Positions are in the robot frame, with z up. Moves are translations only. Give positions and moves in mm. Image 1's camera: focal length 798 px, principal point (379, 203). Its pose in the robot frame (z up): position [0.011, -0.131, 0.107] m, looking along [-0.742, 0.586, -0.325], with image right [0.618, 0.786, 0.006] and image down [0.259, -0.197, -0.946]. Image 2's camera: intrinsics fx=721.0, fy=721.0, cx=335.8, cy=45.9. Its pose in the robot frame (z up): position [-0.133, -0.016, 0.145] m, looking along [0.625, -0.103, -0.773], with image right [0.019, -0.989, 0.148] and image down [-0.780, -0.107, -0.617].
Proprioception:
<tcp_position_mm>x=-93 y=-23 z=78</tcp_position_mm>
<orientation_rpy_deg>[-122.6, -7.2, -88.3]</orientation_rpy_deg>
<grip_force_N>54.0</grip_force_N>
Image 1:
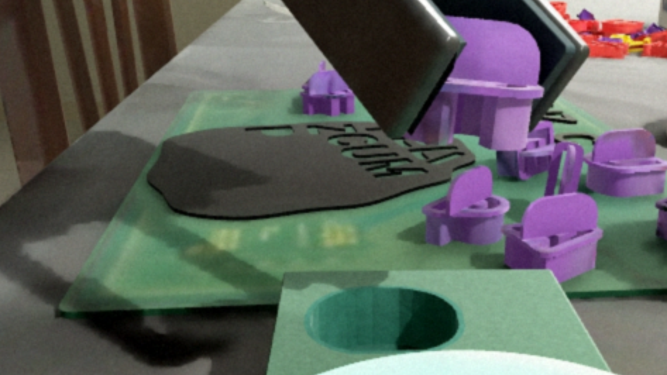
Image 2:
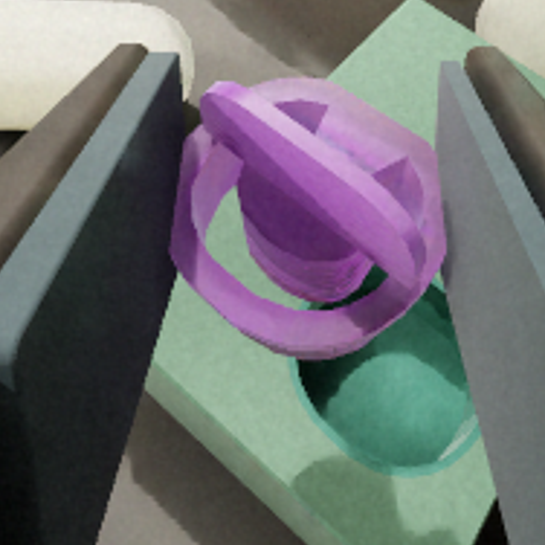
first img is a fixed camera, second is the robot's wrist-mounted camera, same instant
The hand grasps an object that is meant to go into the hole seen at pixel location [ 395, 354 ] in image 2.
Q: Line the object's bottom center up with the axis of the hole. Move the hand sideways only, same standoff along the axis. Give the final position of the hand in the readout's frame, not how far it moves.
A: x=-95 y=-40 z=78
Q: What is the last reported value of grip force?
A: 54.0 N
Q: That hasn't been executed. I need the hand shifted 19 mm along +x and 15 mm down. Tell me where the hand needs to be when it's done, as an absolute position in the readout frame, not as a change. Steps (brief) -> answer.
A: Now at x=-93 y=-23 z=78
Move by x=19 y=0 z=-15
x: -93 + 19 = -74
y: -23 + 0 = -23
z: 78 - 15 = 63
=> x=-74 y=-23 z=63
